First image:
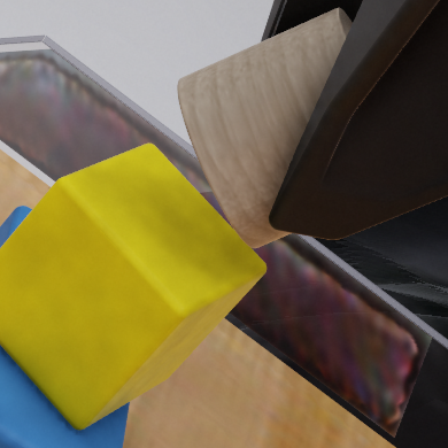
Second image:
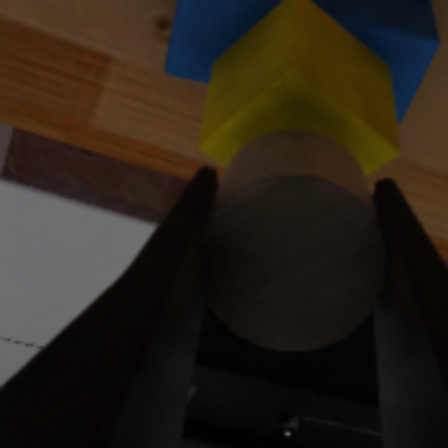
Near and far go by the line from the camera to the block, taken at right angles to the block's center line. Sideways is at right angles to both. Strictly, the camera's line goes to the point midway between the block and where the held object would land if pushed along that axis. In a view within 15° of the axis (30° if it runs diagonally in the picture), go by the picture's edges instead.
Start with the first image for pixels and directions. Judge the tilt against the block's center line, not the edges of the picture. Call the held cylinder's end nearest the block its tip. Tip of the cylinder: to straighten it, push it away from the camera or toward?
Away
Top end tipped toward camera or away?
away
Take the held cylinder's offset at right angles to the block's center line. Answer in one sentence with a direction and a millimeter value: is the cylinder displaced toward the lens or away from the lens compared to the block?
It is displaced 0.6 mm away from the lens.
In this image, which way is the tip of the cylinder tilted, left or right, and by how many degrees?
Left, 24.5 degrees
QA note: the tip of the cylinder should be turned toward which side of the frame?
Right
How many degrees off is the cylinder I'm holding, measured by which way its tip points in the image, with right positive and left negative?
-24.5°
